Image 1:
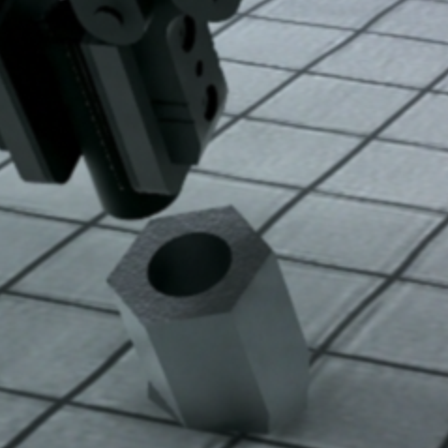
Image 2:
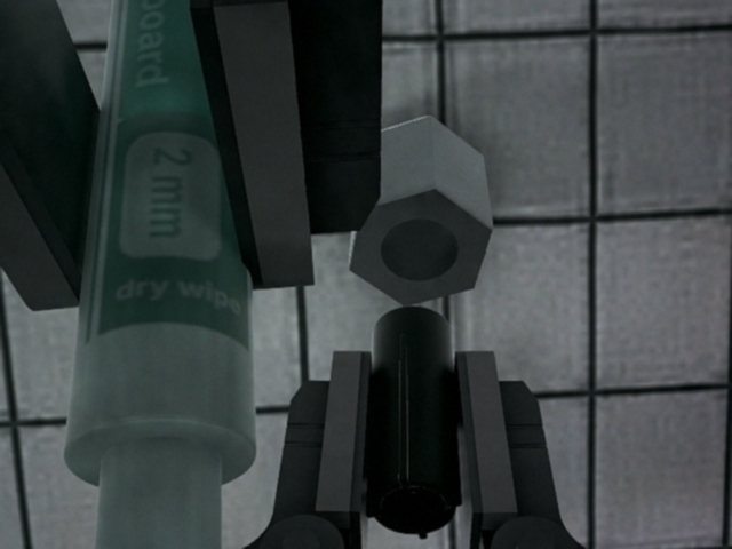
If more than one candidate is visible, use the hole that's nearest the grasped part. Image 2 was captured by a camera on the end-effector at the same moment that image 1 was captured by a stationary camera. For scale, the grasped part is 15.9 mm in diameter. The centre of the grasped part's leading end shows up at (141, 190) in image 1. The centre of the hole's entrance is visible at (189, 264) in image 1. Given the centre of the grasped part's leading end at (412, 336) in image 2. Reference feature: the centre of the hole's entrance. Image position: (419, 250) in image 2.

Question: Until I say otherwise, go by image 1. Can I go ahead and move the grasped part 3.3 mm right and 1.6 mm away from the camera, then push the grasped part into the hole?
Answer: Yes. It's already straight, so go ahead.
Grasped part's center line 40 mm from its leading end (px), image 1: (79, 23)
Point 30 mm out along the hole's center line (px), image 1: (146, 152)
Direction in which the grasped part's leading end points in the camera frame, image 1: [0.21, 0.69, 0.69]
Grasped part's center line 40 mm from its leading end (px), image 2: (413, 501)
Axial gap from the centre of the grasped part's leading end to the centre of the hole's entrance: 23.4 mm
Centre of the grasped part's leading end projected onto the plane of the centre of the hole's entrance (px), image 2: (411, 262)
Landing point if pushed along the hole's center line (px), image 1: (175, 276)
